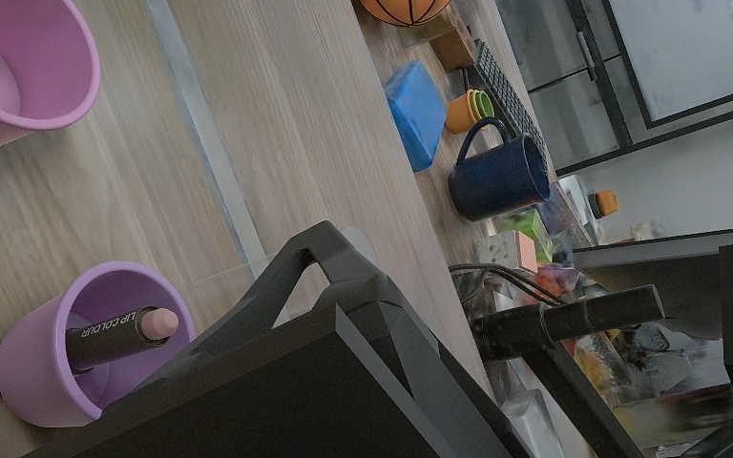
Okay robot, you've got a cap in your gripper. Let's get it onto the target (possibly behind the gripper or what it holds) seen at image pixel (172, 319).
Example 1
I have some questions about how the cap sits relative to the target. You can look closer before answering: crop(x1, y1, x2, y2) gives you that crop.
crop(90, 200, 260, 370)
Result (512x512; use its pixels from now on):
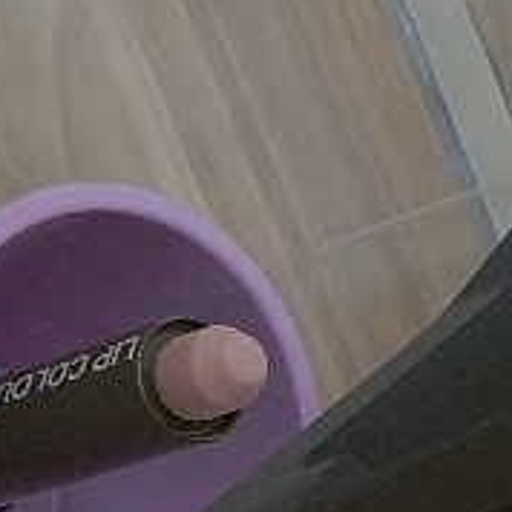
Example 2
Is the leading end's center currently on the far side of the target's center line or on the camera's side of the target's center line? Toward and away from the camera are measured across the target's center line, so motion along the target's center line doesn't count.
camera's side
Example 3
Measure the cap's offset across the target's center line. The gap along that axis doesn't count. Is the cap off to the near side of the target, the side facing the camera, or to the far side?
near
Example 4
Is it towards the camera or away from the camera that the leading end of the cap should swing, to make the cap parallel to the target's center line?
away
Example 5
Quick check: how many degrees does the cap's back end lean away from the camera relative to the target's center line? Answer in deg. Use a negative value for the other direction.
2
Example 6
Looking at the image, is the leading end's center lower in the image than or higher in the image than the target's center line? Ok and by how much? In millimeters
lower, 0.3 mm
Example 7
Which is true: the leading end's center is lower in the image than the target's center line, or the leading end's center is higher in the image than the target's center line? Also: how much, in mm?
lower, 0.3 mm
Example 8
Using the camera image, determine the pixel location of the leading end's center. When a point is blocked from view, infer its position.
(360, 327)
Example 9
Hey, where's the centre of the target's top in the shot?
(249, 359)
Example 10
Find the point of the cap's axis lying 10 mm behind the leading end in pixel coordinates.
(430, 304)
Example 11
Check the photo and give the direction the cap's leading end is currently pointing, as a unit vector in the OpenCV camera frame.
[-0.84, 0.30, 0.45]
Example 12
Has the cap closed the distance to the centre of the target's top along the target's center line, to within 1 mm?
no
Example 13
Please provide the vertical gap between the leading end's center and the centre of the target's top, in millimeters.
22.1 mm
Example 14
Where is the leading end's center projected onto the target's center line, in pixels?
(387, 315)
